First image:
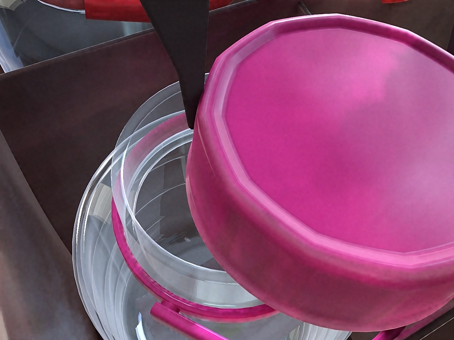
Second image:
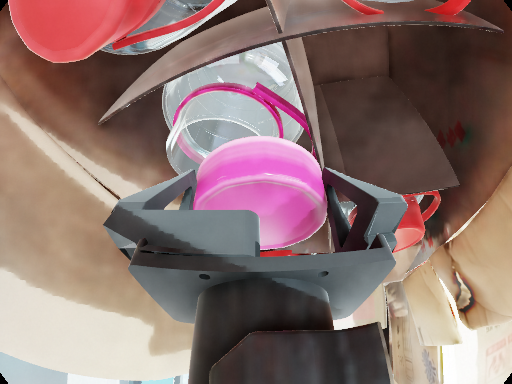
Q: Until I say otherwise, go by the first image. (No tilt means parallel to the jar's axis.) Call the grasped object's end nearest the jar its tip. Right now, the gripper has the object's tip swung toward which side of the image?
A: Left
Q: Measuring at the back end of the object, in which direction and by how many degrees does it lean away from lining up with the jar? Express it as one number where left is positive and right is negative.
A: -2°
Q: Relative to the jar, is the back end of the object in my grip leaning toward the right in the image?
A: Yes
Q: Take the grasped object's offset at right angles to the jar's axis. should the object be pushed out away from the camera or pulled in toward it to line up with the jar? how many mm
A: pushed out away from the camera, 2.4 mm
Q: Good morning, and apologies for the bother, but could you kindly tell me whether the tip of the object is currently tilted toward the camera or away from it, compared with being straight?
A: Toward
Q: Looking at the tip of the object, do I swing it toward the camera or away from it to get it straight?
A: Away
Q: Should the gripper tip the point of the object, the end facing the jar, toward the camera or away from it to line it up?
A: Away from it
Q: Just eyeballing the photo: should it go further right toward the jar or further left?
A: It should go further left.
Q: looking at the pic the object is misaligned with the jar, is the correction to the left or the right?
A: to the left
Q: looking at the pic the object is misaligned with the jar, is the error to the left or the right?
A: to the right
